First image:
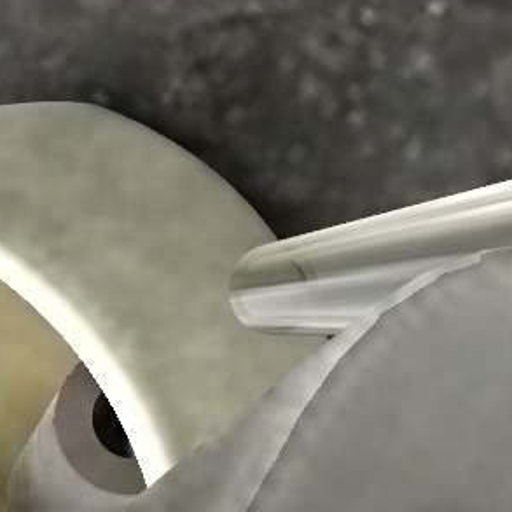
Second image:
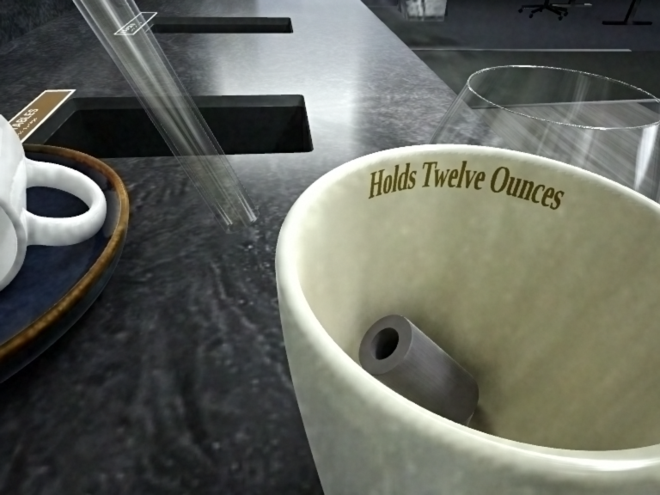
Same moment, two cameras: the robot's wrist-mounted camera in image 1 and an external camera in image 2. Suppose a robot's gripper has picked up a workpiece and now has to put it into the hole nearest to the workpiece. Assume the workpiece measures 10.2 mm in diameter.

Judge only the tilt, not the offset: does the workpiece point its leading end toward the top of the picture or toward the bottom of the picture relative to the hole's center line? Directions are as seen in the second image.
Down
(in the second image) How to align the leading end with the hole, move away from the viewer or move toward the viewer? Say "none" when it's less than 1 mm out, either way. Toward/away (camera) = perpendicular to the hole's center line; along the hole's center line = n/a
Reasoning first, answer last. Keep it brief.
The second image: leading end at (242, 222), hole at (384, 343)
The first image: leading end at (273, 288), hole at (134, 416)
Let g be the gap along the axis, d the offset away from the second image's camera, and s the offset downward in the second image
s ≈ -1.8 mm
In the second image it looks 47.0 mm out along the axis: 0.74 g + 0.67 d + 0.01 s = 47.0
In the first image it looks 4.3 mm across the axis (right is positive): 0.87 d - 0.49 s = 4.3
Solving: g = 60.0 mm, d = 3.9 mm
=> Toward
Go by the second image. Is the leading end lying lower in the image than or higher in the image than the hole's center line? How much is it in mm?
1.8 mm higher
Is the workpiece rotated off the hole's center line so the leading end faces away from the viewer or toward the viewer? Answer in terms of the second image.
Away
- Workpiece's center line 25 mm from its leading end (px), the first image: (311, 284)
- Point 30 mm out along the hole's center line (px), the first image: (183, 349)
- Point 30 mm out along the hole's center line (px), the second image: (320, 293)
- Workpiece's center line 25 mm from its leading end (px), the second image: (188, 135)
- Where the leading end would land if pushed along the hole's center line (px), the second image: (381, 333)
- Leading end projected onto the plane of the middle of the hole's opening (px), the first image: (161, 432)
